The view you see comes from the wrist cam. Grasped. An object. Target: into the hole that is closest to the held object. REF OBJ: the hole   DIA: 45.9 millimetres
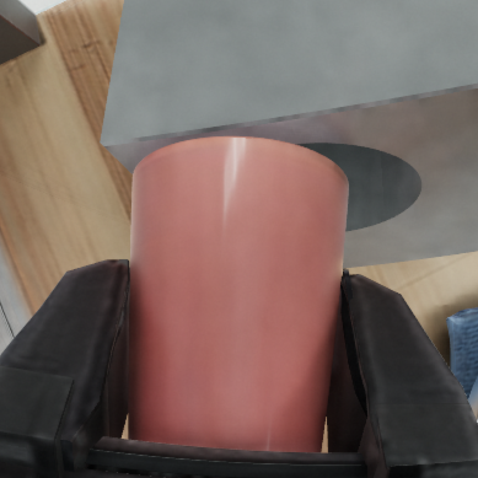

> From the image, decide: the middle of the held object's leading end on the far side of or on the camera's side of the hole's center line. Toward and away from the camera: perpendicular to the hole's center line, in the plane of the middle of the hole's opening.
Camera's side
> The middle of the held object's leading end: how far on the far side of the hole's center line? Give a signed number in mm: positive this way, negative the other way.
-10.5
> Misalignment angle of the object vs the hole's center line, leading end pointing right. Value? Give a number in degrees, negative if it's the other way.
0
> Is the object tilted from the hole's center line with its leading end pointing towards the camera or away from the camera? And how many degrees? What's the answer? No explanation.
0 degrees
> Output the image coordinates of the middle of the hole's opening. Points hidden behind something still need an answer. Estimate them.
(314, 194)
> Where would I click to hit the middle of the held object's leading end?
(240, 187)
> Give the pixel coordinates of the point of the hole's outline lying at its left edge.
(206, 193)
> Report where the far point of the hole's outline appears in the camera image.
(309, 234)
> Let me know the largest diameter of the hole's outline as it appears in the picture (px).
216 px
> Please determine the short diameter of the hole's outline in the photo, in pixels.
91 px
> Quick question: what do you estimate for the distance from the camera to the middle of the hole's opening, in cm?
15.2 cm
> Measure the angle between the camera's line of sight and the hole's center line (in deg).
65 degrees
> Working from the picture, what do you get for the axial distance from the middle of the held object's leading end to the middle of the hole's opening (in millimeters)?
3.4 mm
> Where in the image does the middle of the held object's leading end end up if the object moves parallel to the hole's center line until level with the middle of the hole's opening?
(241, 172)
